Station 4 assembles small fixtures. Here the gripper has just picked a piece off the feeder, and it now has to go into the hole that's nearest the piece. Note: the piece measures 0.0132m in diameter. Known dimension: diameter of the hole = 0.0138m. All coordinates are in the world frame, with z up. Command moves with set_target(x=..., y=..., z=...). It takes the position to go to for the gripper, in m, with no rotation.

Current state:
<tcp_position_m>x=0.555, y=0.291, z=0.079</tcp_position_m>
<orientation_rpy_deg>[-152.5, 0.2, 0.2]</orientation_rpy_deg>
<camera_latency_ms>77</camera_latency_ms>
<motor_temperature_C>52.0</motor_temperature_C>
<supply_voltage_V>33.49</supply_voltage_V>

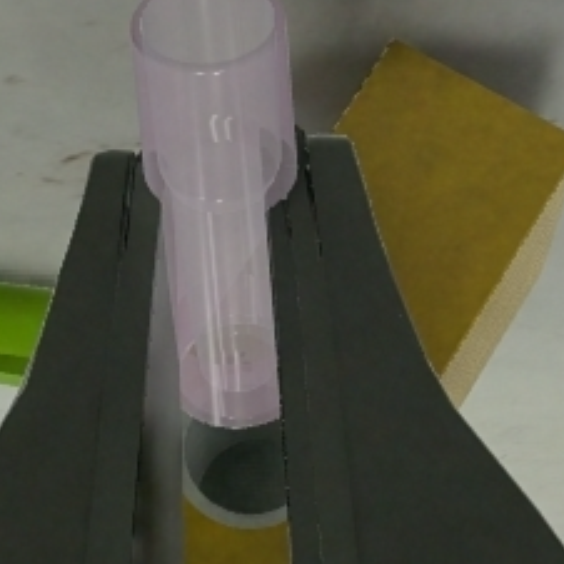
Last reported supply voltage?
33.49 V
